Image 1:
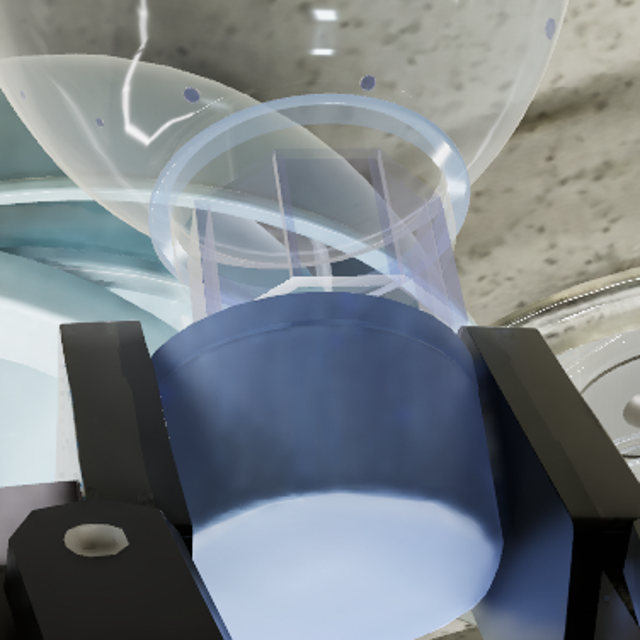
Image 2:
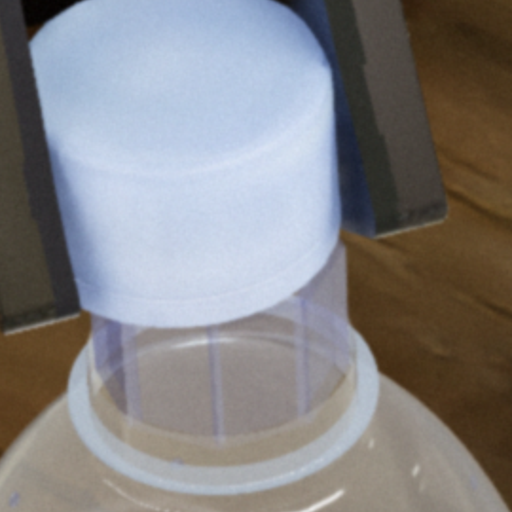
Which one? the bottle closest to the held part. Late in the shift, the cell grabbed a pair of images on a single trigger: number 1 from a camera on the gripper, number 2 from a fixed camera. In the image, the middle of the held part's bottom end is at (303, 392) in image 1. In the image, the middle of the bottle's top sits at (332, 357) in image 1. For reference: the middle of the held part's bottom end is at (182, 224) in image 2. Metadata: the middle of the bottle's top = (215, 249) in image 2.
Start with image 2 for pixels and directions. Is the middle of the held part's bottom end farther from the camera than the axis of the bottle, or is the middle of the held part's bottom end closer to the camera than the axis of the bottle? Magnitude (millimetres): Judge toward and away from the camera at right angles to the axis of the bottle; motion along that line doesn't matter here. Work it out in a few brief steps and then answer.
Image 2: leading end at (182, 224), bottle at (215, 249)
Image 1: leading end at (303, 392), bottle at (332, 357)
Let g be the gap along the axis, d the offset away from image 2's camera, and s the offset to the right in image 2
s ≈ -3.0 mm
In image 2 it looks 2.5 mm out along the axis: 0.78 g + 0.62 d = 2.5
In image 1 it looks 2.7 mm out along the axis: 0.81 g - 0.5 d + 0.31 s = 2.7
Solving: g = 3.9 mm, d = -0.9 mm
Answer: closer, 0.9 mm
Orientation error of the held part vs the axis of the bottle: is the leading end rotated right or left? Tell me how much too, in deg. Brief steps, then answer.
Leading end at (182, 224)
10 mm back along its center line: (176, 142)
If it were straight, that would be at (177, 140)
The difference has a component of 0.9 px left
At about 10.76 px/mm, that's 0.9 / 10.76 = 0.1 mm
Its back end leans asin(0.1 / 10) = 1° that way, so its leading end points right
Answer: right, 1°
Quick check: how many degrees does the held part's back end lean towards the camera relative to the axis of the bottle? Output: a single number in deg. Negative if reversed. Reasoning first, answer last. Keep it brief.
If it were straight, the held part would be seen about 52° from end-on
It's seen about 50° from end-on
Its back end leans 52 - 50 = 2° closer to the camera, so its leading end points farther from the camera
Answer: 2
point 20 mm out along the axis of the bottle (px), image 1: (363, 552)
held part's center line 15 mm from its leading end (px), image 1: (320, 543)
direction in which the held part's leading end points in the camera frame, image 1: [-0.03, -0.77, 0.63]
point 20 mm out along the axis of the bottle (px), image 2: (205, 79)
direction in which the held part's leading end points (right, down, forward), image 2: [0.00, 0.75, 0.66]
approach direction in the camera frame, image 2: [-0.01, 0.77, 0.64]
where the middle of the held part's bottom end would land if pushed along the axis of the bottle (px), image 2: (184, 256)
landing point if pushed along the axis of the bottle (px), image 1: (298, 357)
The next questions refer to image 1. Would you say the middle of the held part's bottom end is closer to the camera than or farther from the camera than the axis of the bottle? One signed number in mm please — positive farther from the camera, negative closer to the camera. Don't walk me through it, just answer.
-0.8
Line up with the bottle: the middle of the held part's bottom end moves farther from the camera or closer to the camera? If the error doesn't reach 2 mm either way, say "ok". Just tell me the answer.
ok
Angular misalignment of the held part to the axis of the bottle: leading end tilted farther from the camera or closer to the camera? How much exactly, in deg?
closer, 1°
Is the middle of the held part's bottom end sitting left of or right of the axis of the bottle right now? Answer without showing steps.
left
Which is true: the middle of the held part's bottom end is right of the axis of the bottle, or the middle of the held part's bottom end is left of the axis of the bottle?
left
